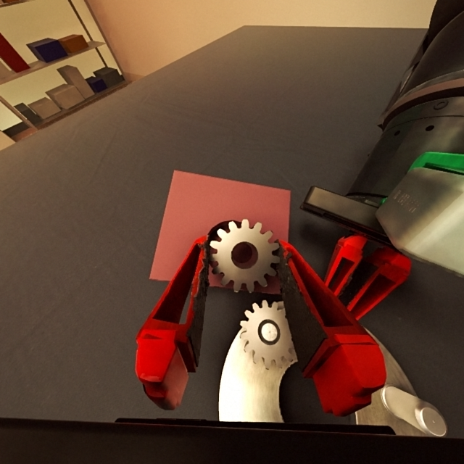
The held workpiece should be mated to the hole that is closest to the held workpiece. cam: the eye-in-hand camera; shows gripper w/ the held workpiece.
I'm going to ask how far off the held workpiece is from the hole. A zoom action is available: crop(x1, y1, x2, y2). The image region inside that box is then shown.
crop(200, 180, 320, 300)
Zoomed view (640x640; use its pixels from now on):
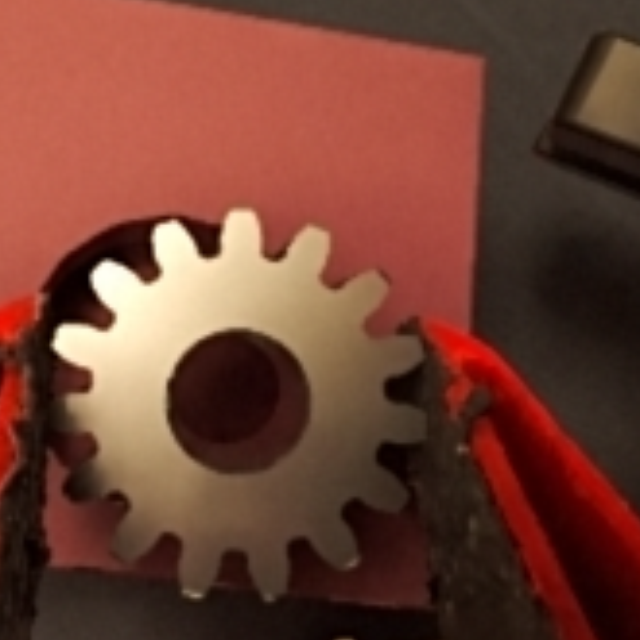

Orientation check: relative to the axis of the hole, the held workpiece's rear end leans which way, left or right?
Left

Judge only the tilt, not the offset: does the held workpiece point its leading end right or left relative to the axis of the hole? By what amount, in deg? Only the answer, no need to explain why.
Right, 7°

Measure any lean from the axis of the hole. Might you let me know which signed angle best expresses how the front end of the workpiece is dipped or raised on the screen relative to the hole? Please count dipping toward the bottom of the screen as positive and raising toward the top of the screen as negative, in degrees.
-7°

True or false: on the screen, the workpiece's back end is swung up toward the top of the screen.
False

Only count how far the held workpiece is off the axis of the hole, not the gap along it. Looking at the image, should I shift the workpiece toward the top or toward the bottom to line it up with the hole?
Shift it toward the top of the image.

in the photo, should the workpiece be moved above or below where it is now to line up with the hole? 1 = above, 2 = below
1
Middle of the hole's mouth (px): (171, 359)
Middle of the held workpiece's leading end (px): (224, 388)
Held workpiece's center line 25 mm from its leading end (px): (237, 401)
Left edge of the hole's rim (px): (19, 357)
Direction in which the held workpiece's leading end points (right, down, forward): [0.01, 0.08, 1.00]

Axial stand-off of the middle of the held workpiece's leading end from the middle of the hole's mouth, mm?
Can't tell exactly when looking along the axis: probably 0 to 10 mm. A look from the side would settle it.
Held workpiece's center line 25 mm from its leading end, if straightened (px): (264, 372)
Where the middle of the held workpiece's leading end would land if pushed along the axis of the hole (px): (215, 392)
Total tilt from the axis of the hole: 10°
